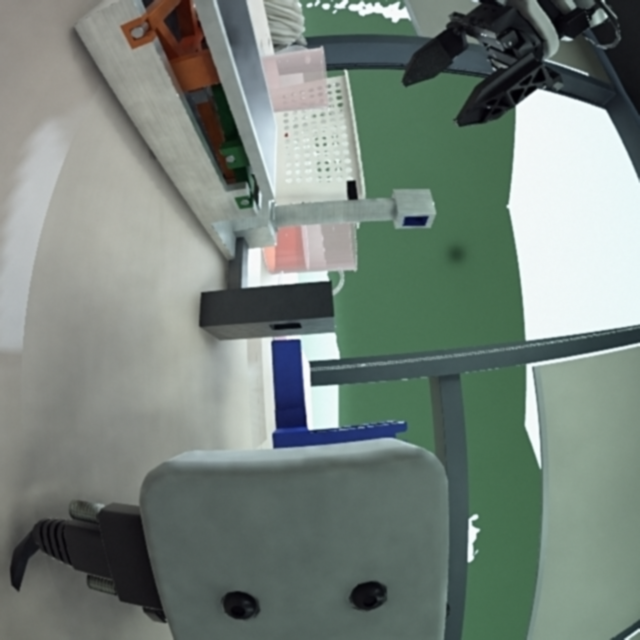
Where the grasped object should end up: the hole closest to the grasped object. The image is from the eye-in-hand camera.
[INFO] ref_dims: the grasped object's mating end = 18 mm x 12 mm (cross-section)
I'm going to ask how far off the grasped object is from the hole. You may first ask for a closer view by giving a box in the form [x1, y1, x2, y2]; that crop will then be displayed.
[200, 310, 360, 470]
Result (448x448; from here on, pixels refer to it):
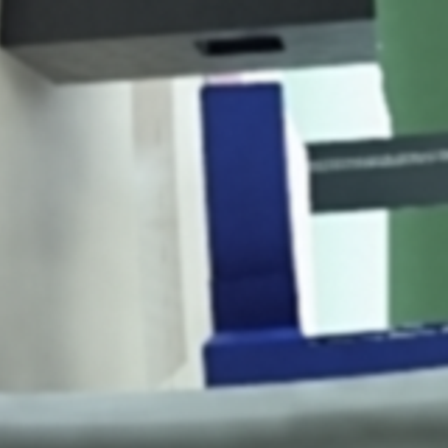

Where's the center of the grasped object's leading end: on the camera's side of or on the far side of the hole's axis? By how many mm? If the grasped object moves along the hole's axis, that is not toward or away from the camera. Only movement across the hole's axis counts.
Unclear from this view: somewhere between 8 mm to the camera's side and 2 mm to the far side. I'd look again from closer, or from another side.

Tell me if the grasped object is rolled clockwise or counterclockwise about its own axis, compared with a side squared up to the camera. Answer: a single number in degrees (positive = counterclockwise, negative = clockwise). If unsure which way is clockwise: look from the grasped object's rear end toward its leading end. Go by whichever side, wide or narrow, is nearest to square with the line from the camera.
1

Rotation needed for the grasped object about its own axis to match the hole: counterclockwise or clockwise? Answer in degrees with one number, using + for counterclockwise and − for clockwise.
7

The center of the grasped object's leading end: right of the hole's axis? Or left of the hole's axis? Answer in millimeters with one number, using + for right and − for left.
0

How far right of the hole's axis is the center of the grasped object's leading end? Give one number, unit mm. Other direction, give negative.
0
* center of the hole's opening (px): (239, 46)
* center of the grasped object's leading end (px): (241, 87)
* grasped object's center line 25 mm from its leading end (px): (248, 201)
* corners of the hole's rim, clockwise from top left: (191, 41), (279, 34), (286, 51), (203, 57)
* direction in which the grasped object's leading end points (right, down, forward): [-0.08, -0.96, 0.26]
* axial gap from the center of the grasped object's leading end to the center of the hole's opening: 9 mm
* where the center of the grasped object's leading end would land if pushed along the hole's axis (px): (239, 46)
